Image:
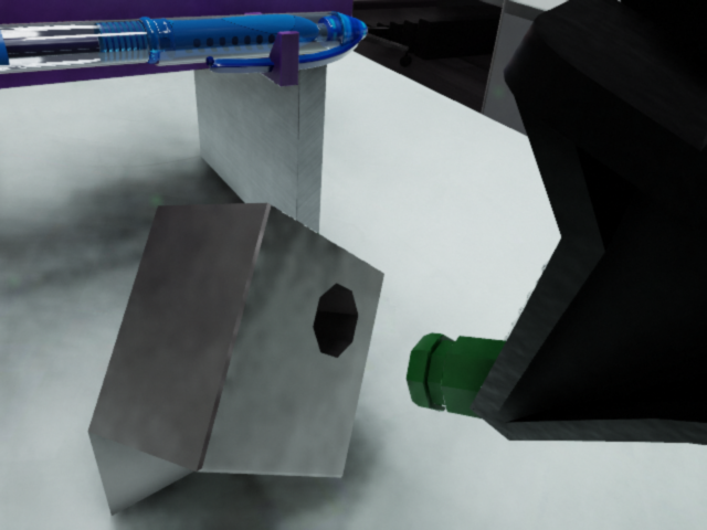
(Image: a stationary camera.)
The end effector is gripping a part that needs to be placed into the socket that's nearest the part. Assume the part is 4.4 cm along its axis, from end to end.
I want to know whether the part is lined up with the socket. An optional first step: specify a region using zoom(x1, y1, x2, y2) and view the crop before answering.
zoom(210, 240, 500, 530)
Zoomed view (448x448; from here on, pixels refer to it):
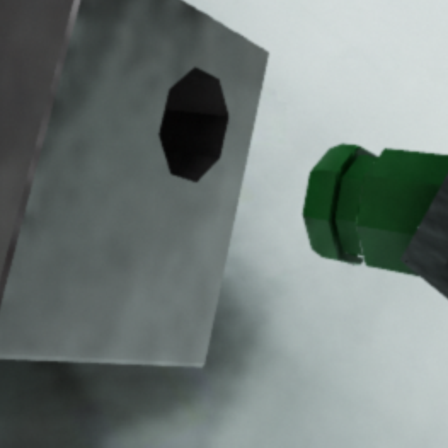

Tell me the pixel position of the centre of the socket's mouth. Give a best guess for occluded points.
[195, 125]

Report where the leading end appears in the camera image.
[328, 201]

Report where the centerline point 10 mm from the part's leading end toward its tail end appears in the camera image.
[388, 210]

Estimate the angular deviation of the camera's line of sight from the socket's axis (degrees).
54

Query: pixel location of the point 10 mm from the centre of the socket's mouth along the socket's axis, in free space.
[245, 131]

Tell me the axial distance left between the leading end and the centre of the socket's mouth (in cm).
2.50

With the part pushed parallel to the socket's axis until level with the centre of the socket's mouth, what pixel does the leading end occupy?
[197, 180]

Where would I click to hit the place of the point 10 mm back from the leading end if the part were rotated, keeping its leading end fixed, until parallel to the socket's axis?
[389, 211]

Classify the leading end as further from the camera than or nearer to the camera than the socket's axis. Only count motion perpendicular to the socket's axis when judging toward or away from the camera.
Further

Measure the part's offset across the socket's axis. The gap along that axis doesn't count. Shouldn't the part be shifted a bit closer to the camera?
Yes

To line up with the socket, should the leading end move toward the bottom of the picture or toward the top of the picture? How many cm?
0.90 cm up

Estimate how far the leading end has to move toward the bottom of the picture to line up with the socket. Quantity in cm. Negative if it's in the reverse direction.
-0.90
